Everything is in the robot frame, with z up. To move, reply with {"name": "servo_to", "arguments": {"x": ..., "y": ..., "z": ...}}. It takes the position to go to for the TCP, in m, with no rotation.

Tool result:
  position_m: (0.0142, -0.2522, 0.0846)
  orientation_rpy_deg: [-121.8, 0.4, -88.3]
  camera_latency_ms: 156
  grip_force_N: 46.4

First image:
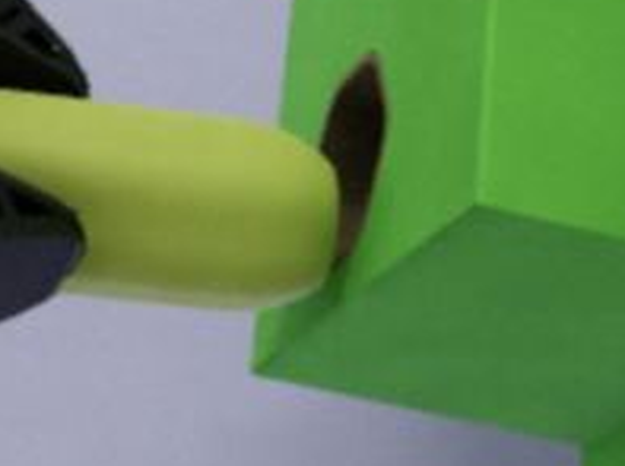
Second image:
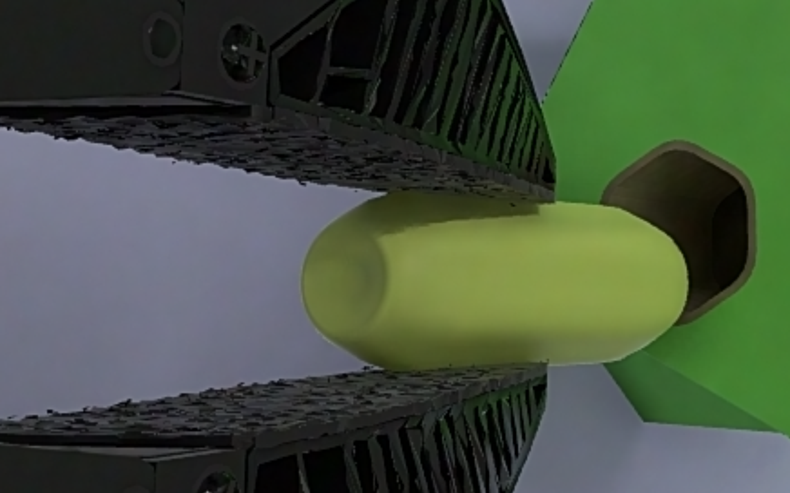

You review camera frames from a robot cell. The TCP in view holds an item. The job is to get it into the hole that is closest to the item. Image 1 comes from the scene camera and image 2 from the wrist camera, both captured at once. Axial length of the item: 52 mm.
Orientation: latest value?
[-121.8, 0.4, -88.3]
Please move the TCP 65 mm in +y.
{"name": "servo_to", "arguments": {"x": 0.0142, "y": -0.1872, "z": 0.0846}}
